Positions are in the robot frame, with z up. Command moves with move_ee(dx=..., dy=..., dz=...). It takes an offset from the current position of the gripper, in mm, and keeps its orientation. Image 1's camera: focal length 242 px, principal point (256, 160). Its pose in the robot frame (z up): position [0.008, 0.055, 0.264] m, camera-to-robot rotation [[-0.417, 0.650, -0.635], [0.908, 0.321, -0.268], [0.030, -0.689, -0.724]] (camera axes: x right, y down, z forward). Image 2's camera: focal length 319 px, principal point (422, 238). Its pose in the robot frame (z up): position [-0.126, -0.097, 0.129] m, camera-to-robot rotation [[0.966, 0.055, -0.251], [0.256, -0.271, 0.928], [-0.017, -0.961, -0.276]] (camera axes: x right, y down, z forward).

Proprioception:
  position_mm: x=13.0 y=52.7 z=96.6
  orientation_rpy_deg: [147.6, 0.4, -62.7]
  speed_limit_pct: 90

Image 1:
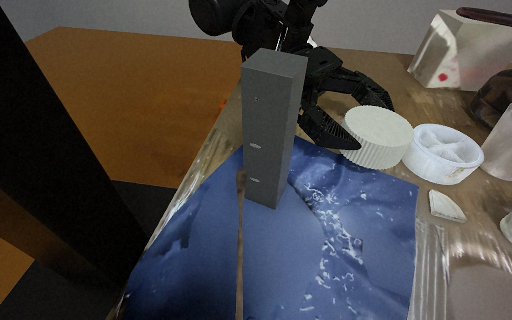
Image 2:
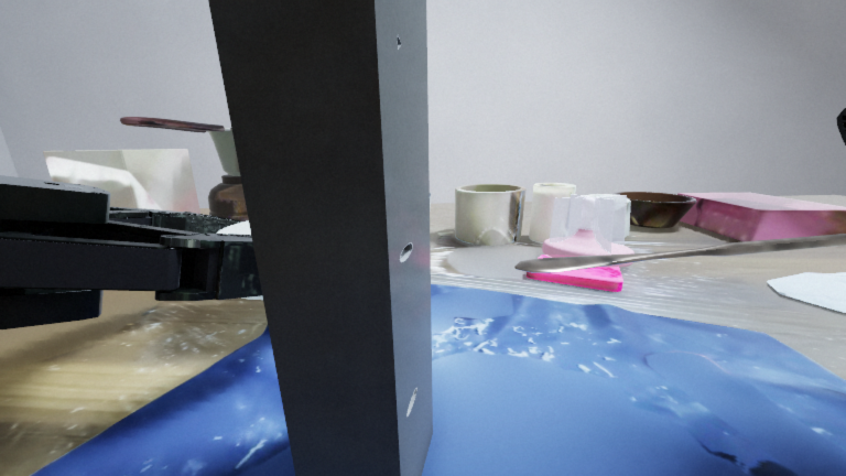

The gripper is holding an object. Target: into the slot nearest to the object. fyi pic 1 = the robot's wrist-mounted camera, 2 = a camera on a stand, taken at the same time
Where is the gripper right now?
x=13.0 y=52.7 z=96.6
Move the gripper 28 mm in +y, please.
move_ee(dx=0.0, dy=28.0, dz=0.0)
